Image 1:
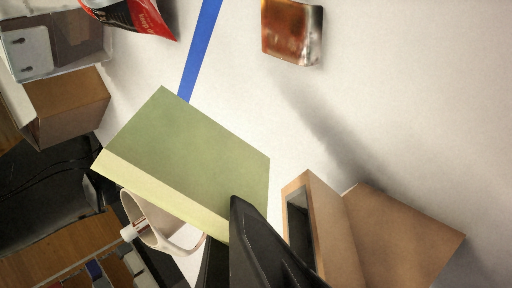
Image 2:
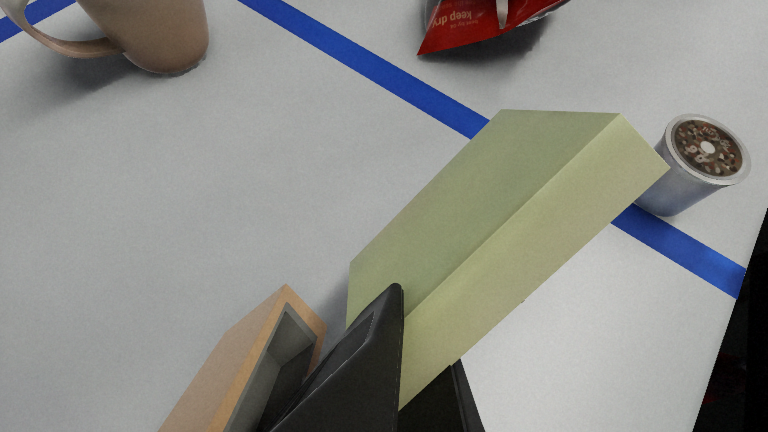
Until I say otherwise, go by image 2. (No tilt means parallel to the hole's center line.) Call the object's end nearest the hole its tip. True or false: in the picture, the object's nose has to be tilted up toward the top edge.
True
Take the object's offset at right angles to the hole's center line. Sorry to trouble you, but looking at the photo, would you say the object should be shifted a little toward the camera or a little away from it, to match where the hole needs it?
toward
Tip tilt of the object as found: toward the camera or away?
As found, the tip is tilted 2° toward the camera.
